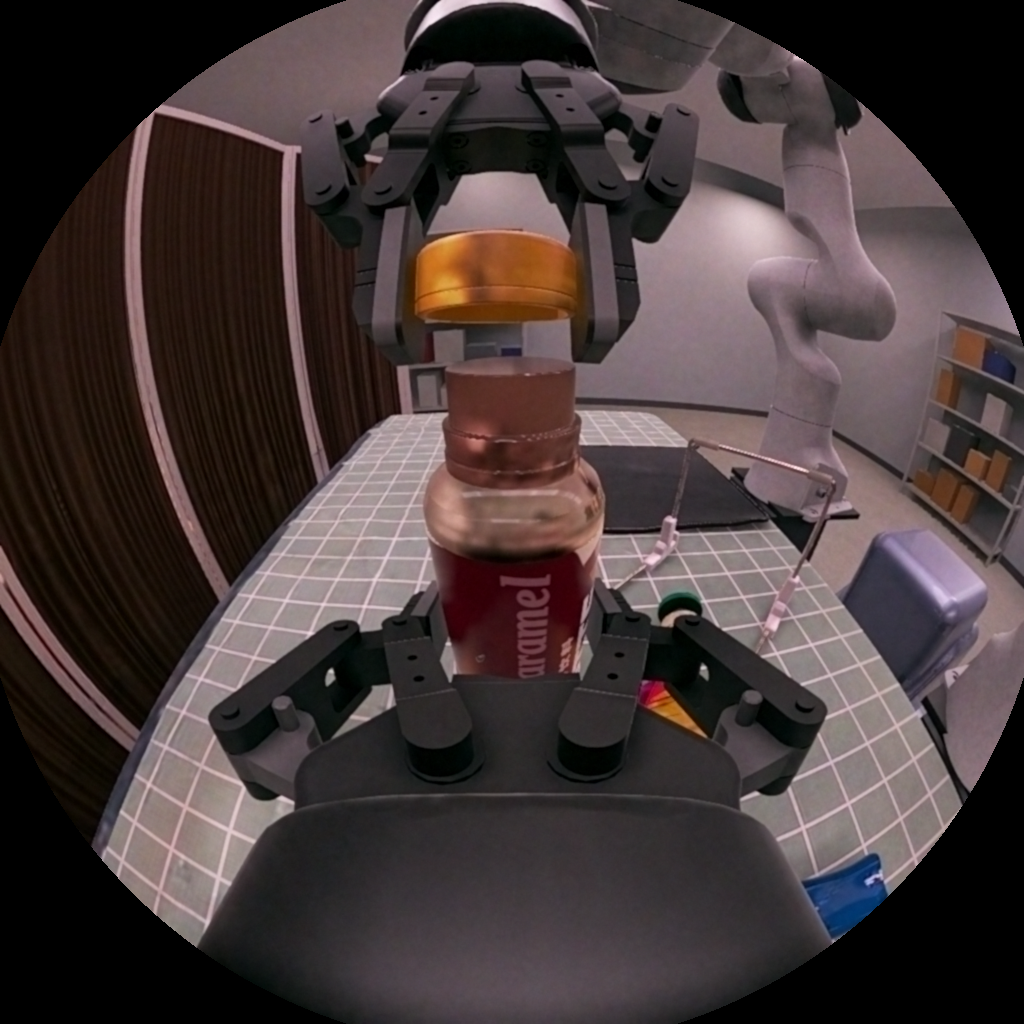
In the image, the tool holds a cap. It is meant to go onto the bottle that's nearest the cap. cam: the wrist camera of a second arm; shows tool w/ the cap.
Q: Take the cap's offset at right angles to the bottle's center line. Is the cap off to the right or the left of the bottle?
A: It's off to the left.
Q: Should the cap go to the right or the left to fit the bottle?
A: It should go to the right.
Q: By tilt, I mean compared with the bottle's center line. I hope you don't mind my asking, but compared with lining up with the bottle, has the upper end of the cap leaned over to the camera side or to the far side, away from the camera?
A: Far side
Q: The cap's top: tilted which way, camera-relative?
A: Away from the camera.
